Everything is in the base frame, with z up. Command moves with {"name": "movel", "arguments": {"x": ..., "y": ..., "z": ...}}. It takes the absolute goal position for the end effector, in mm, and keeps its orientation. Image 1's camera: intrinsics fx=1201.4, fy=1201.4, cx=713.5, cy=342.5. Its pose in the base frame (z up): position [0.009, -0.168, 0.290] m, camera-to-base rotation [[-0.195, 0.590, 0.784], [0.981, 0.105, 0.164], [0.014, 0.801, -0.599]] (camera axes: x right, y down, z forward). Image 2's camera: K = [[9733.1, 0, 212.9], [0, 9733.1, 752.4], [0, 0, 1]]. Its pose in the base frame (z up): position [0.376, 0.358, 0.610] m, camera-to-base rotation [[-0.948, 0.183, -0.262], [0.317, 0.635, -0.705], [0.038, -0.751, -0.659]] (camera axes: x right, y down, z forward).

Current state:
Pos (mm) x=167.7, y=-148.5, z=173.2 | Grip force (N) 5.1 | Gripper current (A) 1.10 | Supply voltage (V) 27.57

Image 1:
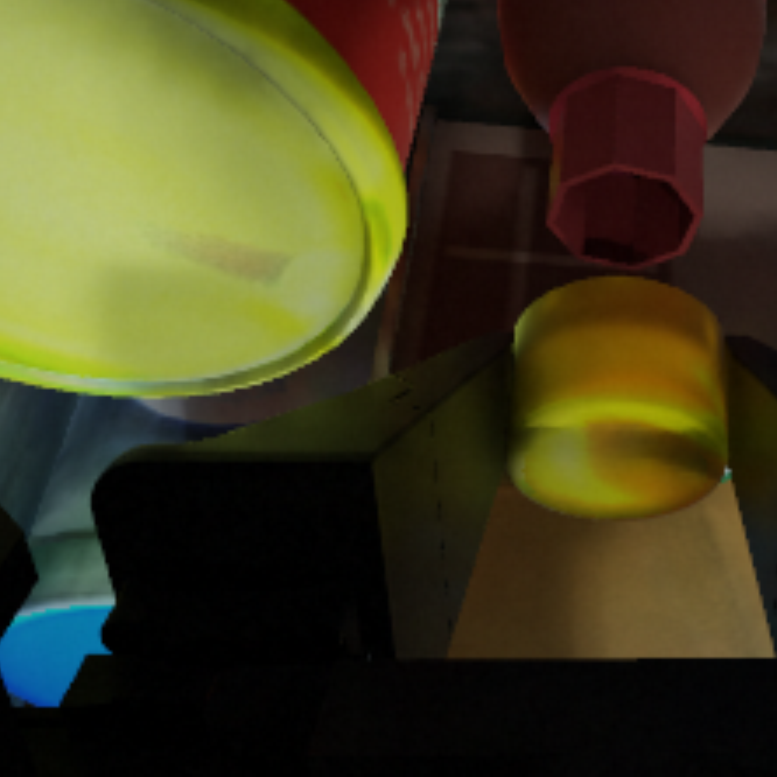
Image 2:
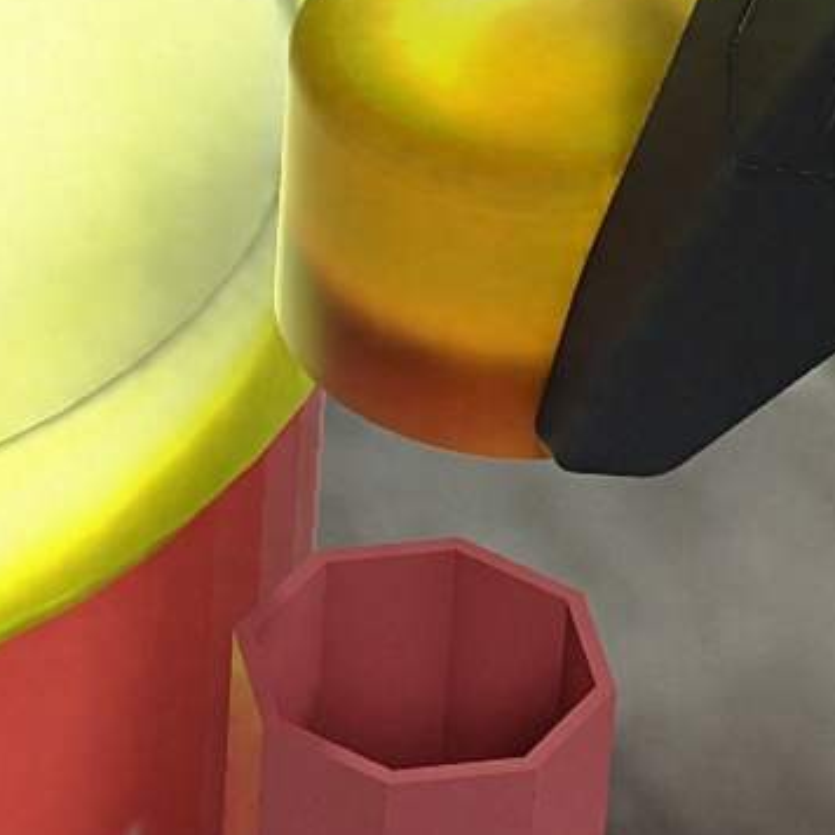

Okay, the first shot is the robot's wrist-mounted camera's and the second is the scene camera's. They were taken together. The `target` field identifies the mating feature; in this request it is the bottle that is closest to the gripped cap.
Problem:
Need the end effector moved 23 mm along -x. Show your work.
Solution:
Now at x=167.7, y=-148.5, z=173.2
Move by x=-23.0, y=0.0, z=0.0
x: 167.7 - 23.0 = 144.7
y: -148.5 + 0.0 = -148.5
z: 173.2 + 0.0 = 173.2
=> {"name": "movel", "arguments": {"x": 144.7, "y": -148.5, "z": 173.2}}

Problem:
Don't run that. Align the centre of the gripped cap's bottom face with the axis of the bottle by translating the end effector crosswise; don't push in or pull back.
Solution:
{"name": "movel", "arguments": {"x": 172.7, "y": -148.1, "z": 173.2}}
